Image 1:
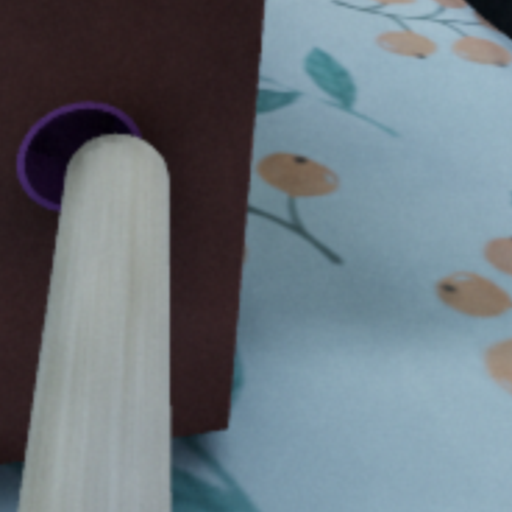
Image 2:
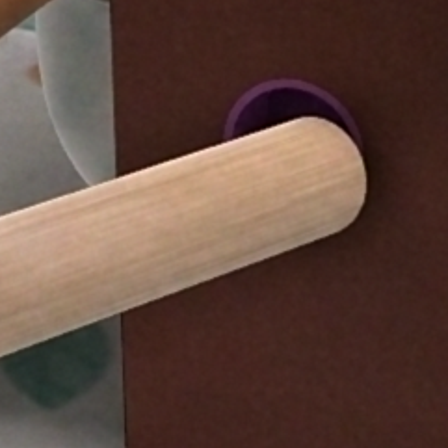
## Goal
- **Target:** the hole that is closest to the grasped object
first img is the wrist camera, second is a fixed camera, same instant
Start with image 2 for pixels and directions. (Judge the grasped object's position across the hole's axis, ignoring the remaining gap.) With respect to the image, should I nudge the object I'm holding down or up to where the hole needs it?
up
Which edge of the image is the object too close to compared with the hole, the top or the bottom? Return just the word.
bottom
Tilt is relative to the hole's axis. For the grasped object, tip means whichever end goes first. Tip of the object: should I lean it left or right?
Left.
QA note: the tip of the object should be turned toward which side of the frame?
Left
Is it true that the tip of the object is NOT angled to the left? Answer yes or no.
yes
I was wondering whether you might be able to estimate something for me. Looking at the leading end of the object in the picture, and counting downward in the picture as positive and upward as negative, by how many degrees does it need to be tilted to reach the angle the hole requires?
-5.4°
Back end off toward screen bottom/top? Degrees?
Toward screen top, 5.4°
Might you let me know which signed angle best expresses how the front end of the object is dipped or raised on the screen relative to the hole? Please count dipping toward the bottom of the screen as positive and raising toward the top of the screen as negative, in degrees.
+5.4°
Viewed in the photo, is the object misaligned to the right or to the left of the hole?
Right
